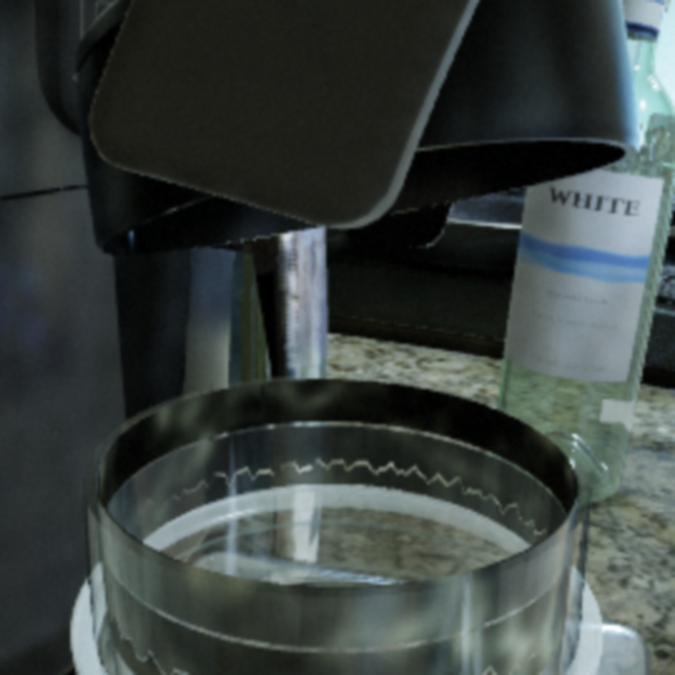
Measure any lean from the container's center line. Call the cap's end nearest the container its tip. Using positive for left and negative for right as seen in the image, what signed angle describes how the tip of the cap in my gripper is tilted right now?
-14°
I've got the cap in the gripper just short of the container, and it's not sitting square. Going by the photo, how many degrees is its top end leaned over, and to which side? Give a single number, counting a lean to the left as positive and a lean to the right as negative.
14°
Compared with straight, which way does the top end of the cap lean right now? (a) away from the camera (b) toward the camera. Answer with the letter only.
a
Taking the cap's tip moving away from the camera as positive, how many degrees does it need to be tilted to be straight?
13°
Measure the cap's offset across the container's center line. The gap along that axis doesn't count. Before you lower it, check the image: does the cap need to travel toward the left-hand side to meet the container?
Yes
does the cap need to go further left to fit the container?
yes
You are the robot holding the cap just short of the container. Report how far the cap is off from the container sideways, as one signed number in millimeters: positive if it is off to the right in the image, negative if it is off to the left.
+1 mm
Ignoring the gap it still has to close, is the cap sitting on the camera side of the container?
No
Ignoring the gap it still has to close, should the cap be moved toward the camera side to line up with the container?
Yes
